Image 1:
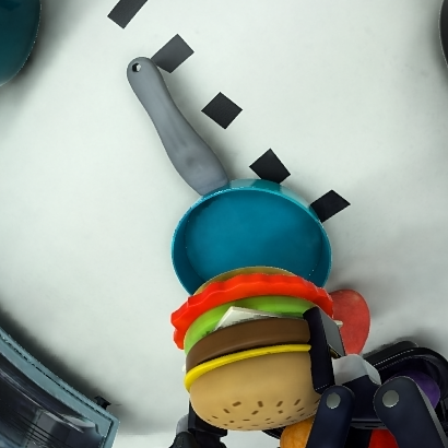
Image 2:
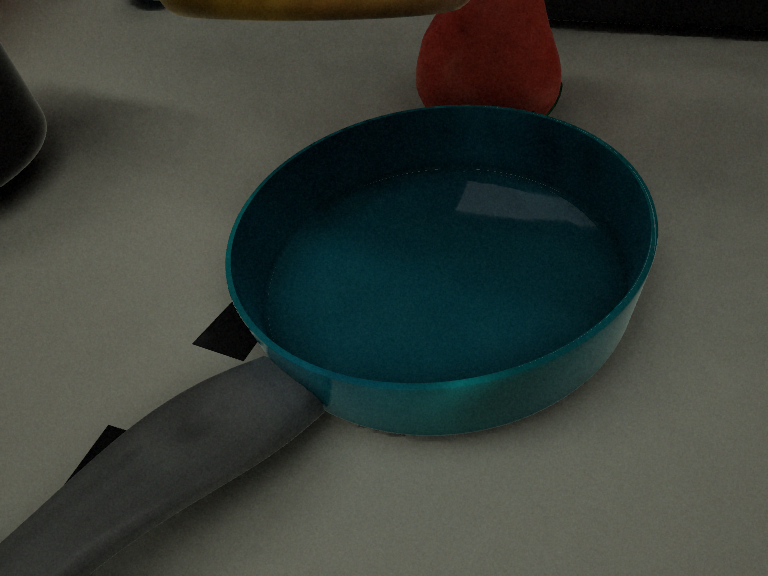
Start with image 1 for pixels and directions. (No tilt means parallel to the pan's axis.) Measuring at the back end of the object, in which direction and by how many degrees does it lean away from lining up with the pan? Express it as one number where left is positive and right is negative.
-14°
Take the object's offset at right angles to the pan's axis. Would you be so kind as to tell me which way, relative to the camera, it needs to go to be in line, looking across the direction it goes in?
Away from the camera
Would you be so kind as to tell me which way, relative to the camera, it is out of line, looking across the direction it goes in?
Toward the camera
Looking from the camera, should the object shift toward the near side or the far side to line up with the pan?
Far side
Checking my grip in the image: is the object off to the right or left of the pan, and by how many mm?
Right, 3 mm
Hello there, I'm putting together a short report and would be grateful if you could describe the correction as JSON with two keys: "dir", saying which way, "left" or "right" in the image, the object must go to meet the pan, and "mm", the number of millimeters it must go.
{"dir": "left", "mm": 3}
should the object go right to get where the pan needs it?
no
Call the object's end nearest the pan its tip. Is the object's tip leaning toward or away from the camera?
It's leaning toward the camera.
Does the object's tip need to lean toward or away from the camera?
It needs to lean away from the camera.
